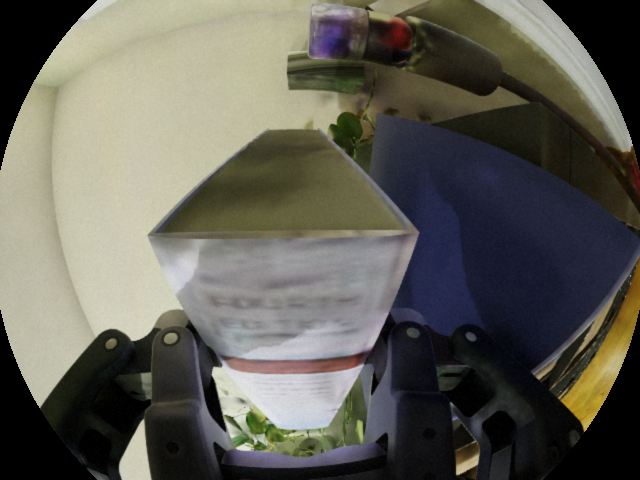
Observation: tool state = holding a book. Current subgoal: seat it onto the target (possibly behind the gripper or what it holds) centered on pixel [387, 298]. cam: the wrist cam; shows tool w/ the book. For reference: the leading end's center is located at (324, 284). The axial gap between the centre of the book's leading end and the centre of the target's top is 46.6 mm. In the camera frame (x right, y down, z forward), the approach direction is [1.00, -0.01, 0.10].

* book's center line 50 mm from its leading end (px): (265, 285)
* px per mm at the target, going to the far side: 0.5
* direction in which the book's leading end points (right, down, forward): [0.99, -0.02, 0.10]
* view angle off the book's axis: 83°
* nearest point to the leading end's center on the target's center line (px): (328, 302)
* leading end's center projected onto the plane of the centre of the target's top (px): (377, 281)
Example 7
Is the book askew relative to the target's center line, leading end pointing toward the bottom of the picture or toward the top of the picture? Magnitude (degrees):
up, 1°
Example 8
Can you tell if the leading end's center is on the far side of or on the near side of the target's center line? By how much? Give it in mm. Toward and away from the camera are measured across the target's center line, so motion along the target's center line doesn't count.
far side, 22 mm
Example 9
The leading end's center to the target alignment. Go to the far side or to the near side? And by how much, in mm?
near side, 22 mm
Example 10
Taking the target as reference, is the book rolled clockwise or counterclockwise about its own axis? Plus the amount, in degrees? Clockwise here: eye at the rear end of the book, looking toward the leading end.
0°
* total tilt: 1°
